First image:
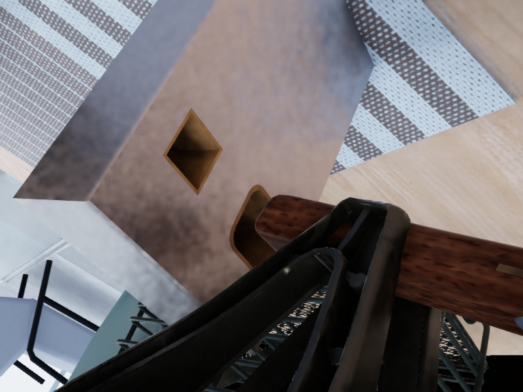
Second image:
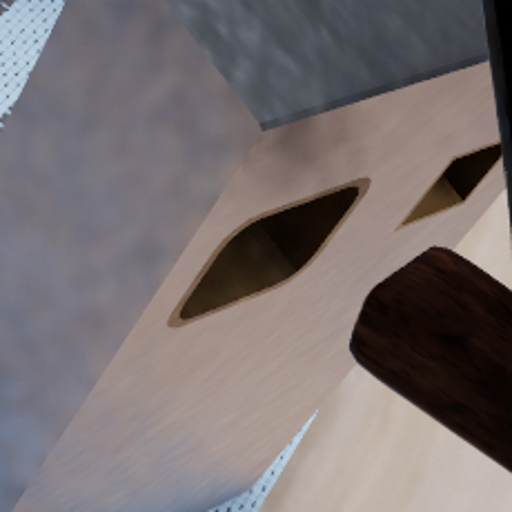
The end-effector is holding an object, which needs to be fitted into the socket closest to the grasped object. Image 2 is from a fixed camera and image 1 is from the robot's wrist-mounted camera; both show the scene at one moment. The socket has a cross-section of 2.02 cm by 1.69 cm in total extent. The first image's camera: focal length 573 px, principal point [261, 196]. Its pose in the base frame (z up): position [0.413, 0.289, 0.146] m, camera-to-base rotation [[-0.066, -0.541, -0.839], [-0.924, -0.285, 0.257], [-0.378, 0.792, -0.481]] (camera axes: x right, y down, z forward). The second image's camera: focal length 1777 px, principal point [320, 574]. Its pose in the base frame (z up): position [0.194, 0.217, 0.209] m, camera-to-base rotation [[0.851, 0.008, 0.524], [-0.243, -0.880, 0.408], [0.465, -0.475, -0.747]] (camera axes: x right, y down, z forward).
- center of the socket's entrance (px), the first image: [262, 235]
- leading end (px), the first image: [277, 225]
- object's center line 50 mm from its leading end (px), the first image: [470, 279]
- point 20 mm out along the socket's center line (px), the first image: [331, 240]
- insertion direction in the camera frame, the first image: [-0.80, -0.02, 0.59]
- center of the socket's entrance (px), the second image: [269, 253]
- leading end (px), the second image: [387, 294]
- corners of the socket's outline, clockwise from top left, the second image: [236, 227], [371, 178], [298, 275], [167, 327]
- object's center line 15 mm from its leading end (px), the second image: [501, 374]
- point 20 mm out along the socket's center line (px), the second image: [383, 403]
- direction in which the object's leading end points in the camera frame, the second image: [-0.78, -0.59, 0.23]
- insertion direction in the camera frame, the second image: [-0.59, -0.80, 0.14]
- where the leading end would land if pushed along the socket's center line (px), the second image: [331, 220]
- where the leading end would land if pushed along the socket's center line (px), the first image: [243, 223]
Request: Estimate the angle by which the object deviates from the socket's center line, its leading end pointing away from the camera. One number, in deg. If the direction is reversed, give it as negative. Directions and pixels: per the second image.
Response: 3.9
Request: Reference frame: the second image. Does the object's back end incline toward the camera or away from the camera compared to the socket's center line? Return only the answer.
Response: toward
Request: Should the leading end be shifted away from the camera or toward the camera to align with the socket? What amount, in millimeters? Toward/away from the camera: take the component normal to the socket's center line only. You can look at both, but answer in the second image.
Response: toward, 4.5 mm
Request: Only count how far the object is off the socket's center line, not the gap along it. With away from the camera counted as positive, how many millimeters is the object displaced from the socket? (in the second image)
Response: 4.5 mm
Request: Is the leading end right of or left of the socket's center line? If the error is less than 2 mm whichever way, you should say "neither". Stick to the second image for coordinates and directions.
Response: right
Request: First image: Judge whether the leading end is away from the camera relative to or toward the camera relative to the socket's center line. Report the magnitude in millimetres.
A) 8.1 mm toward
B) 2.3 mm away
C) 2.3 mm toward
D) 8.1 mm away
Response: A
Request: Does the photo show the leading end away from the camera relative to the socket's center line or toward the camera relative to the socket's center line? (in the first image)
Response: toward
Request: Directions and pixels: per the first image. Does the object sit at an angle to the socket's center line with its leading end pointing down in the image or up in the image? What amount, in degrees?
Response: up, 7.8°
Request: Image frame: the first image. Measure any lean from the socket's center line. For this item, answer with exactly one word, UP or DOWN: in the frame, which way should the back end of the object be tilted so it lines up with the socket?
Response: UP
